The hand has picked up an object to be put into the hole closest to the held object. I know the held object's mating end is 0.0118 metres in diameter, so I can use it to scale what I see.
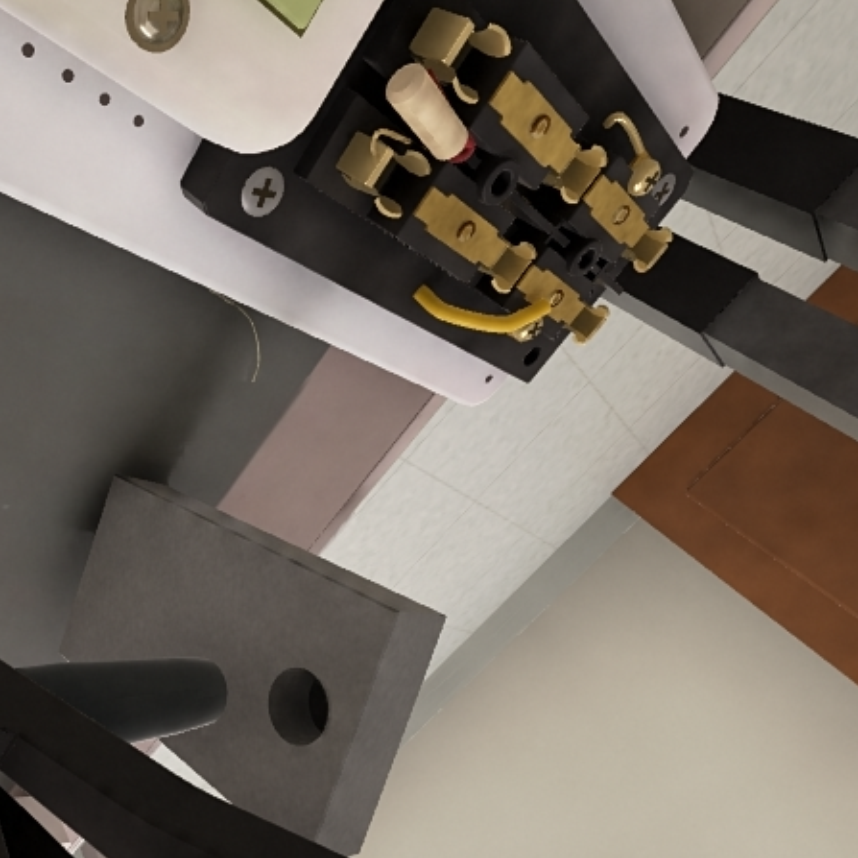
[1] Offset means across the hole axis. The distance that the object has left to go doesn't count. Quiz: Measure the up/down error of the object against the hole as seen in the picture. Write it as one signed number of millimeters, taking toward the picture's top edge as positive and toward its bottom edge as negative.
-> +3 mm
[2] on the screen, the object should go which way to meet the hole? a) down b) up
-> a
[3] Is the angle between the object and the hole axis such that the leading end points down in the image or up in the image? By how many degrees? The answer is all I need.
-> Up, 3°
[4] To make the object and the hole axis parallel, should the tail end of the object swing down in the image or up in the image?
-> Up
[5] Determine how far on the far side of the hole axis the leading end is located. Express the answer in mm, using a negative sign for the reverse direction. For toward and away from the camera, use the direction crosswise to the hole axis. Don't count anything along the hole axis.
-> 2
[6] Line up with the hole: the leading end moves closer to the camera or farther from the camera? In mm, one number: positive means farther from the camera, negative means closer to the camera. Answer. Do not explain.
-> -2
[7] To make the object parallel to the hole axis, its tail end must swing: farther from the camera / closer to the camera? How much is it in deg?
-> Farther, 3°
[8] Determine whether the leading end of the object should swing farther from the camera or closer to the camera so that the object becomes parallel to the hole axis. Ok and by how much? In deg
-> Closer, 3°
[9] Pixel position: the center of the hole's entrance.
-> x=297, y=706
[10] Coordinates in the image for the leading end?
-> x=210, y=690
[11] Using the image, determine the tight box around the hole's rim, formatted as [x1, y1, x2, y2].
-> [267, 667, 328, 745]
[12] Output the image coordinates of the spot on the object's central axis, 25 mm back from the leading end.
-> x=97, y=703
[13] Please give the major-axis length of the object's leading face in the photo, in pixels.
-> 59 px
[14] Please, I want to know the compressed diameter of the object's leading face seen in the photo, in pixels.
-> 43 px
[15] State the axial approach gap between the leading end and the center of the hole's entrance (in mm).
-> 21 mm
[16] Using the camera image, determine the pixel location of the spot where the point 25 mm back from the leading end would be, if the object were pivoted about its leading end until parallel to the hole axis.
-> x=90, y=694
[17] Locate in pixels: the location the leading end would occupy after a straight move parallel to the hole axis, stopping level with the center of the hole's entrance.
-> x=287, y=688
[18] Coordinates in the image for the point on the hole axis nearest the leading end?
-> x=219, y=710
